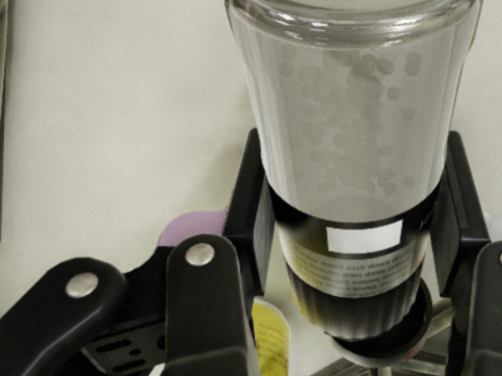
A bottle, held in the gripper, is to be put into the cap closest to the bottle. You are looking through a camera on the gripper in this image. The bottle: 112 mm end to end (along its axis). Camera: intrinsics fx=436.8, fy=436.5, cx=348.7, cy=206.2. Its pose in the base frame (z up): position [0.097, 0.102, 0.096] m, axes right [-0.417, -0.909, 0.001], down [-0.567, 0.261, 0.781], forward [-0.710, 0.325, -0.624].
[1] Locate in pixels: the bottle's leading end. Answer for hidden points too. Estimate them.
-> (354, 294)
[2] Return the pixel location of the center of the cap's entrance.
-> (376, 303)
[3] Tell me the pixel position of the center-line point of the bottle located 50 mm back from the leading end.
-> (353, 204)
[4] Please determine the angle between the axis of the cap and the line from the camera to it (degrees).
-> 27°
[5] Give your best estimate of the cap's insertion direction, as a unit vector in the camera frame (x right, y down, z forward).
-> [0.03, 0.63, 0.78]
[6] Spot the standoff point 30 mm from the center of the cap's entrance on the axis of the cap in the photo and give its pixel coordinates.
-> (377, 260)
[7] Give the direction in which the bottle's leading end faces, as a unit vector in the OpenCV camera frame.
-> [0.01, 0.64, 0.77]
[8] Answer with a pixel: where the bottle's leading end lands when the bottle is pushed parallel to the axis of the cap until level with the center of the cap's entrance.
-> (354, 303)
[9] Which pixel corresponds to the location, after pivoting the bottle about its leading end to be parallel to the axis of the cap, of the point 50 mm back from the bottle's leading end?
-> (349, 206)
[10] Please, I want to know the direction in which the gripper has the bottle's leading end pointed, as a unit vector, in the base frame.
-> [-0.91, 0.41, 0.02]
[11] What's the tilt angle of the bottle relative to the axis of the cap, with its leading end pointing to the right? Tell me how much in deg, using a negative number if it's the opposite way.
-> -1
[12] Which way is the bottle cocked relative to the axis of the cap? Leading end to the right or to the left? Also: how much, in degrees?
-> Left, 1°
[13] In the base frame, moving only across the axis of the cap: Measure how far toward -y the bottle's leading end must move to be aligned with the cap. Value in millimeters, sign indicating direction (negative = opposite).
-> +7
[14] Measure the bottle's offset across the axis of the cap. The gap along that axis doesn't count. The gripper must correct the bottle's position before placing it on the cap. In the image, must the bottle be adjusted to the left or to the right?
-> To the right
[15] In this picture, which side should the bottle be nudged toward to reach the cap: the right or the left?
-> It should be nudged toward the right.
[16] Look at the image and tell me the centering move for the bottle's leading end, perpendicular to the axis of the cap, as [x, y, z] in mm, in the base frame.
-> [-3.1, -7.4, -0.2]
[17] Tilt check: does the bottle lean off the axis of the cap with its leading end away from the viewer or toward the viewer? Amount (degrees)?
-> Toward, 1°
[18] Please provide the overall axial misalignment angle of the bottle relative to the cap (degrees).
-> 1°
